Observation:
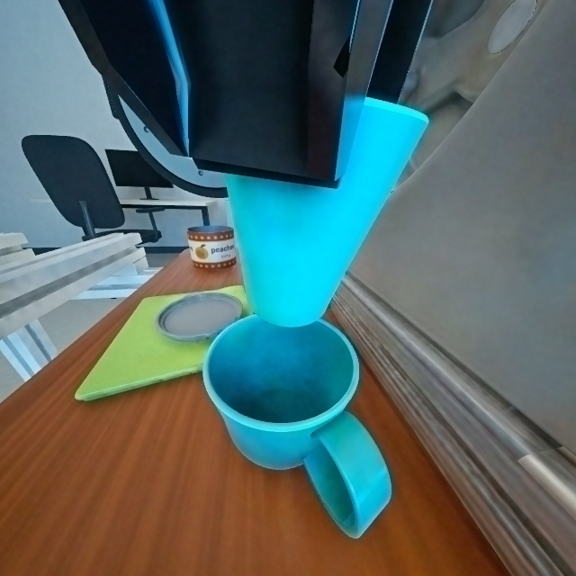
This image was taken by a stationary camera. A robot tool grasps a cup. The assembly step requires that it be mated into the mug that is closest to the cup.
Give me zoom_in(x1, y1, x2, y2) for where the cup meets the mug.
zoom_in(50, 120, 400, 470)
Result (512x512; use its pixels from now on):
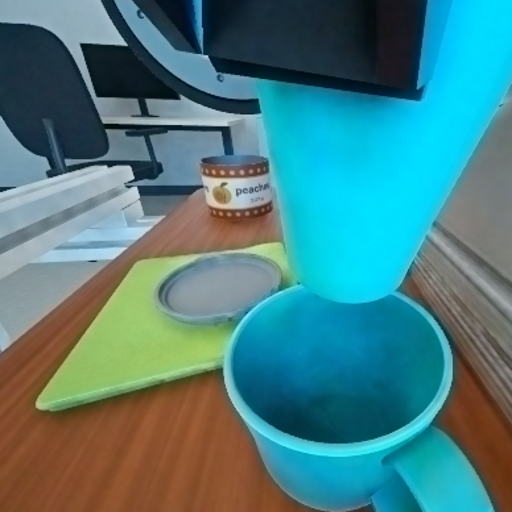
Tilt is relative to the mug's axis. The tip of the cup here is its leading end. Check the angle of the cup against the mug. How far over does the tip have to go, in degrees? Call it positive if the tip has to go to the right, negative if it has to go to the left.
+5.5°
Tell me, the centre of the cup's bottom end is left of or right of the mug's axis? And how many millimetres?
Right, 1 mm
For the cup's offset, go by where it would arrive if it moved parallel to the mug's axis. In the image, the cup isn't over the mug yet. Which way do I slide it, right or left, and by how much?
Left, 1 mm
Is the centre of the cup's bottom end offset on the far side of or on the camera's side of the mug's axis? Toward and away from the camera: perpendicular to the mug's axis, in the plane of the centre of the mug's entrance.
Far side
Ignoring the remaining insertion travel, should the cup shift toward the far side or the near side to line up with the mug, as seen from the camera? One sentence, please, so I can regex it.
It should shift toward the near side.
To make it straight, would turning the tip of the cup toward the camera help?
Yes
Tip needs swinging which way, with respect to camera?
Toward the camera.
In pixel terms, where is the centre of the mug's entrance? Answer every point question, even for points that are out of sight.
[339, 336]
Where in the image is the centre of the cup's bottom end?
[346, 259]
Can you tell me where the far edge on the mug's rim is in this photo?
[341, 281]
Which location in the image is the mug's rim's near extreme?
[336, 442]
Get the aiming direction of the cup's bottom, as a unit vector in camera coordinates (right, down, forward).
[-0.12, 0.76, 0.63]
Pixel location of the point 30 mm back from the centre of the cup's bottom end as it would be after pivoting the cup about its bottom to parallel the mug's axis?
[350, 134]
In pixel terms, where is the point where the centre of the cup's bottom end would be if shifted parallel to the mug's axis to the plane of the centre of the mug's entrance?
[344, 321]
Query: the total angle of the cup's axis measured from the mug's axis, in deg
15.1°
